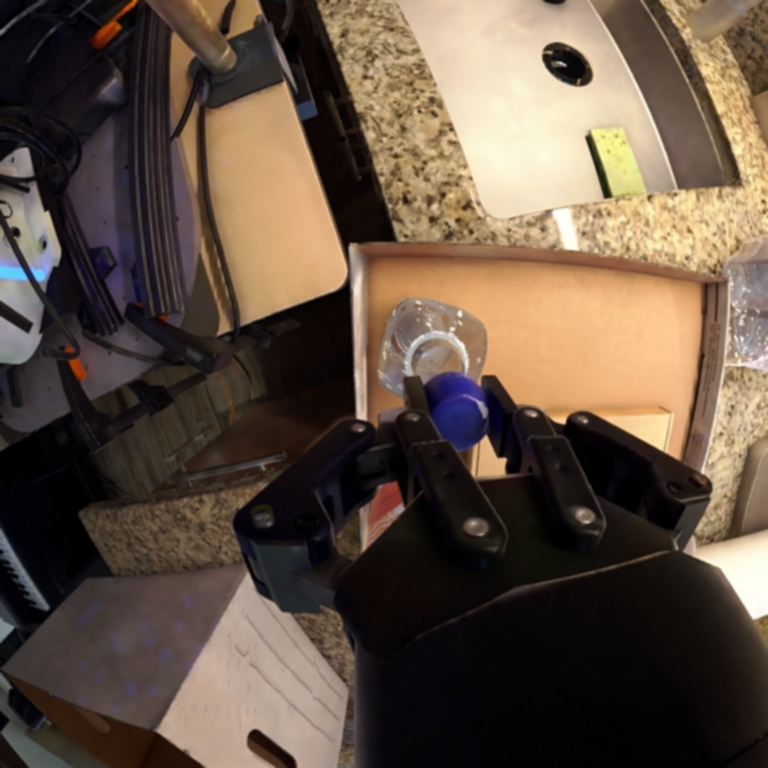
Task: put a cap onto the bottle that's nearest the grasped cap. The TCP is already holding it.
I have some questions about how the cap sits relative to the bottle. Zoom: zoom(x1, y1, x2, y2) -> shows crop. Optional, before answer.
zoom(360, 320, 510, 470)
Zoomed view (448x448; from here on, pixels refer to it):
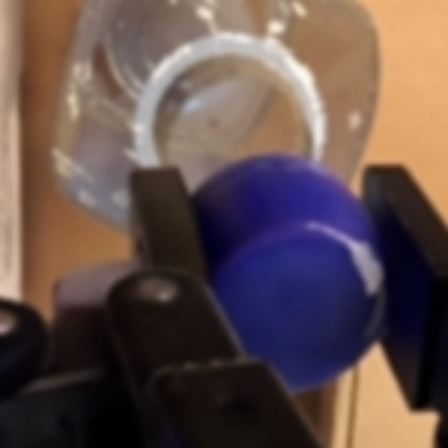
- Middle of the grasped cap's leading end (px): (267, 238)
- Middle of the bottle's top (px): (241, 152)
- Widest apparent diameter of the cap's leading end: 193 px
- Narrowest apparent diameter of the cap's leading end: 165 px
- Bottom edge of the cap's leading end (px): (258, 320)

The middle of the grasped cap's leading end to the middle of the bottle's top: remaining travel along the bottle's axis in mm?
Hard to tell from nearly end-on: probably 0 to 11 mm. A look from the side would help.
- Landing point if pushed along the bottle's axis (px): (261, 225)

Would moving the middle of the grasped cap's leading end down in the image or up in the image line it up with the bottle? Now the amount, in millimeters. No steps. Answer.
12 mm up

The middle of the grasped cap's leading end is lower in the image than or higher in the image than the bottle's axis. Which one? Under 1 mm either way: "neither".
Lower

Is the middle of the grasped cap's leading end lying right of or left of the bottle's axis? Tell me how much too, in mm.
4 mm right

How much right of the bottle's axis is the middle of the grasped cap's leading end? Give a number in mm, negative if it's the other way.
4

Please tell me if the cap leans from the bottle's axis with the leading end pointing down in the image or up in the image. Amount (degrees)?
13° up

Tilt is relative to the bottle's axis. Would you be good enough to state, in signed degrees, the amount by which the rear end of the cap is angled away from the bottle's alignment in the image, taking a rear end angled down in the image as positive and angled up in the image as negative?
+13°

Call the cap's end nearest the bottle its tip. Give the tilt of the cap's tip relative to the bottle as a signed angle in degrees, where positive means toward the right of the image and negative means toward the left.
-4°

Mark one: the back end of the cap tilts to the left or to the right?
right
